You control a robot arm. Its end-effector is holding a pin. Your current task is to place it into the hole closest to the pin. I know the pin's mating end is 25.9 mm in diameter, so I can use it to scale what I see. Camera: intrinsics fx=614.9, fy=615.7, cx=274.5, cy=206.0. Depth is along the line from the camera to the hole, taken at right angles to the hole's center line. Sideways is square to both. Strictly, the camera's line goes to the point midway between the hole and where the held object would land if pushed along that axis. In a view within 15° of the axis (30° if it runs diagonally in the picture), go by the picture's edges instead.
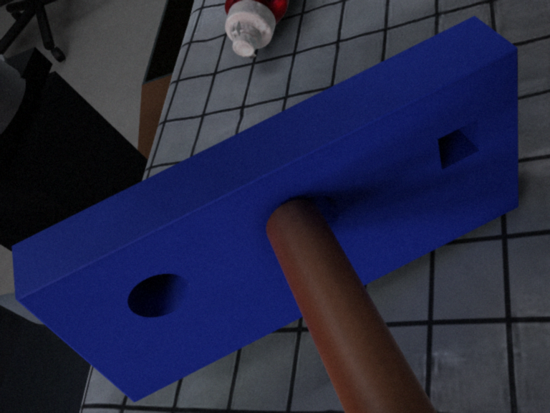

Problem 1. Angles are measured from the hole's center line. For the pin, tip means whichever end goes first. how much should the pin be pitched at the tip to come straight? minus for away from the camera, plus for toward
+7°
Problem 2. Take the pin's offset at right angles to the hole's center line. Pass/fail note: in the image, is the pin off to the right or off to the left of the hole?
Off to the left
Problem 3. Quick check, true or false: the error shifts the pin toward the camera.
True
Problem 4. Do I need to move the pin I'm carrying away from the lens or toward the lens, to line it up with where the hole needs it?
I need to move it away from the lens.
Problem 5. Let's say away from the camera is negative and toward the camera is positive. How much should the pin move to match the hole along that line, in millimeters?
-8 mm
